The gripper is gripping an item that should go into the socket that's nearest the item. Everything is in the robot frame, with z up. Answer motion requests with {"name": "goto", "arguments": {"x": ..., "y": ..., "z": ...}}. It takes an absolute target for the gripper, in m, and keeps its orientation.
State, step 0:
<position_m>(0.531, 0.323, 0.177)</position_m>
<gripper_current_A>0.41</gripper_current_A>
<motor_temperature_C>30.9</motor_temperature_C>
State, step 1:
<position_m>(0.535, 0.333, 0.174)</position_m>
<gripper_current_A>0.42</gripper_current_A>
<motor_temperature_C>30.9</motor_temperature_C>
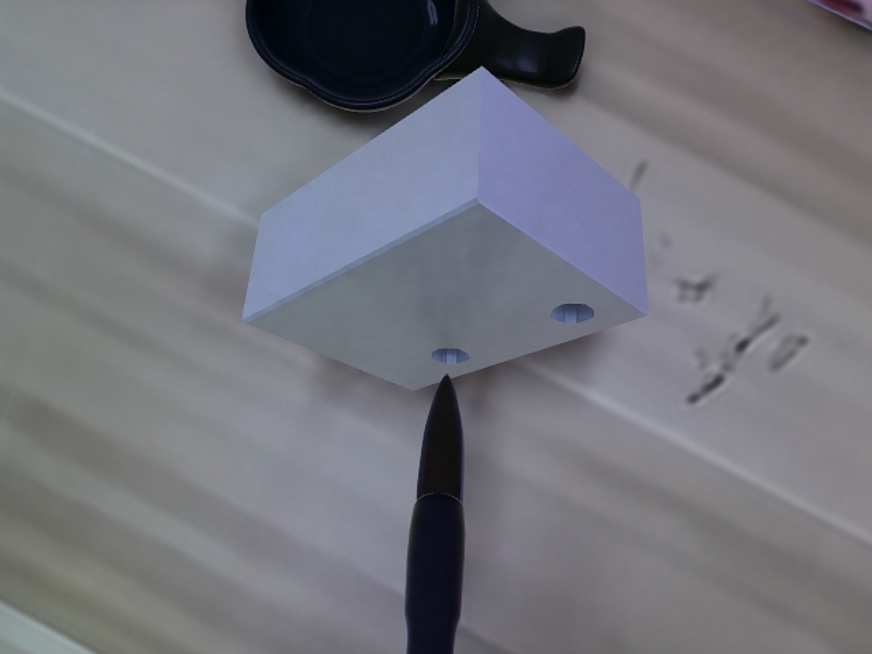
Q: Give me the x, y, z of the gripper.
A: (0.535, 0.333, 0.174)
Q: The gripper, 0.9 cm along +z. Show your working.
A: Now at (0.535, 0.333, 0.174)
Move by (0.000, 0.000, 0.009)
x: 0.535 + 0.000 = 0.535
y: 0.333 + 0.000 = 0.333
z: 0.174 + 0.009 = 0.183
=> {"name": "goto", "arguments": {"x": 0.535, "y": 0.333, "z": 0.183}}
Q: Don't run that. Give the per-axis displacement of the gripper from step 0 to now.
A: (0.004, 0.010, -0.003)
